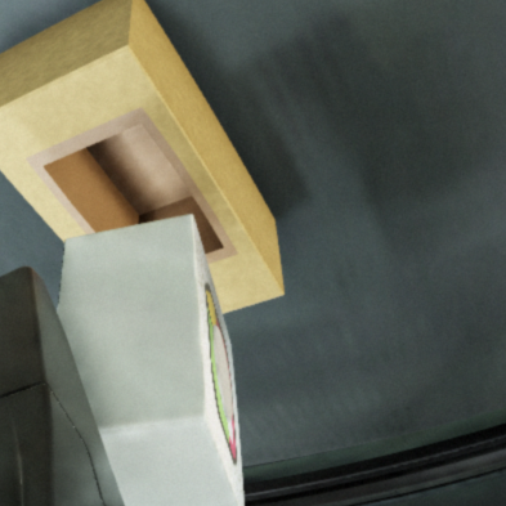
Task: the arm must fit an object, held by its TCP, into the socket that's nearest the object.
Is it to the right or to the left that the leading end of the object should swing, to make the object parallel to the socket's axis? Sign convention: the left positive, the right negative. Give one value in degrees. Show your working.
Leading end at (156, 295)
30 mm back along its center line: (157, 445)
If it were straight, that would be at (148, 446)
The difference has a component of 9.3 px to the right
At about 6.54 px/mm, that's 9.3 / 6.54 = 1.4 mm
Its back end leans asin(1.4 / 30) = 3° that way, so its leading end points to the left
Answer: -3
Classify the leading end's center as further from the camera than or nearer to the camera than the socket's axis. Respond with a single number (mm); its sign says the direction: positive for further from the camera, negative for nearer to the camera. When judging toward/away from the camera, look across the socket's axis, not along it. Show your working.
Leading end at (156, 295), socket at (138, 208)
Gap along the axis ≈ 33.6 mm
Pushed straight in, it lands at (160, 173)
Its miss has a component of 36.3 px nearer to the camera
Scale that way ≈ 3.36 px/mm
Offset = 36.3 / 3.36 = 10.8 mm
Answer: -10.8
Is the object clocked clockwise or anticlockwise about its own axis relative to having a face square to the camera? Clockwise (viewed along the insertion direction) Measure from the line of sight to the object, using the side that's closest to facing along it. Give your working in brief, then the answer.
Across its leading end, its midline runs from (99, 305) to (214, 285)
Square to the camera, that would run from (97, 296) to (215, 293)
So it's rolled about 13° anticlockwise
Answer: anticlockwise
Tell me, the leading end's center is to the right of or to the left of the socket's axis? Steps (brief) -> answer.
Leading end at (156, 295), socket at (138, 208)
Gap along the axis ≈ 33.6 mm
Pushed straight in, it lands at (160, 173)
Its miss has a component of 20.7 px to the right
Scale that way ≈ 4.53 px/mm
Offset = 20.7 / 4.53 = 4.6 mm
Answer: right
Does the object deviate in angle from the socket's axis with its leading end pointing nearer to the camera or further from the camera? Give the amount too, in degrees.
further, 1 degree
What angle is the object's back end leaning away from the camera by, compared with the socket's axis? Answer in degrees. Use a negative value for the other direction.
-1
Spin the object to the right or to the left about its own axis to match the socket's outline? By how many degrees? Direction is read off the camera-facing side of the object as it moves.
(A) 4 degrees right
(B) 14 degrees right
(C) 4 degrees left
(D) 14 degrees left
D
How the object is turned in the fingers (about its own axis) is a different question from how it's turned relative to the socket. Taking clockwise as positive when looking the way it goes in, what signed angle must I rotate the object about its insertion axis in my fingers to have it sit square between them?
-15°
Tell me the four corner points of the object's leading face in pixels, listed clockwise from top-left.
(64, 235), (191, 209), (231, 344), (127, 361)
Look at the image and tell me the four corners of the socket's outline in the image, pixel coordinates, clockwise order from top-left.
(40, 166), (142, 122), (226, 247), (133, 277)
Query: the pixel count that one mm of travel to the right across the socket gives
4.4
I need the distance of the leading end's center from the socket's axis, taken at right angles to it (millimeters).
11.7 mm
